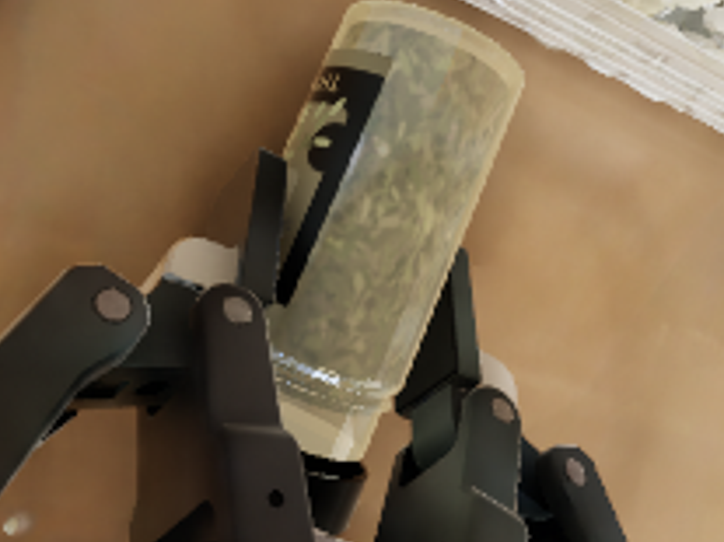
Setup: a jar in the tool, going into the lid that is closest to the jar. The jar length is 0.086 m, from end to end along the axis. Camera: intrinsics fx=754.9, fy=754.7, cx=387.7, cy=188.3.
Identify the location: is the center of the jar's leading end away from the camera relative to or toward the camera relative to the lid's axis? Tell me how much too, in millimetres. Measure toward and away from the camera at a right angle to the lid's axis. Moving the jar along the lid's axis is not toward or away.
Hard to tell from this view: somewhere between 11.0 mm toward and 4.0 mm away. I'd look again from closer, or from another side.
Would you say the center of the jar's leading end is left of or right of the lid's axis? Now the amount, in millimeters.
Right, 0.6 mm
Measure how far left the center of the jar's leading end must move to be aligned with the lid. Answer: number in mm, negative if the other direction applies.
+0.6
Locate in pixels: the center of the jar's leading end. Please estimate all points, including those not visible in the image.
(279, 418)
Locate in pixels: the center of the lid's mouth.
(270, 432)
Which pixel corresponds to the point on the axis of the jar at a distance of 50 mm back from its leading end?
(373, 195)
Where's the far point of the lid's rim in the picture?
(277, 415)
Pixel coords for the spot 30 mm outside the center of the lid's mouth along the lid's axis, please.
(324, 298)
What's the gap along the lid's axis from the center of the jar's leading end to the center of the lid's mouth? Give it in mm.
4.0 mm
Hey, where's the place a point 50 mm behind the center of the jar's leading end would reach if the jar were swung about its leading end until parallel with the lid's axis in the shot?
(369, 194)
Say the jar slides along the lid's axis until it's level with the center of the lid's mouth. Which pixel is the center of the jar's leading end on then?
(271, 437)
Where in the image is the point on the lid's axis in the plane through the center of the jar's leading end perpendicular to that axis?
(277, 414)
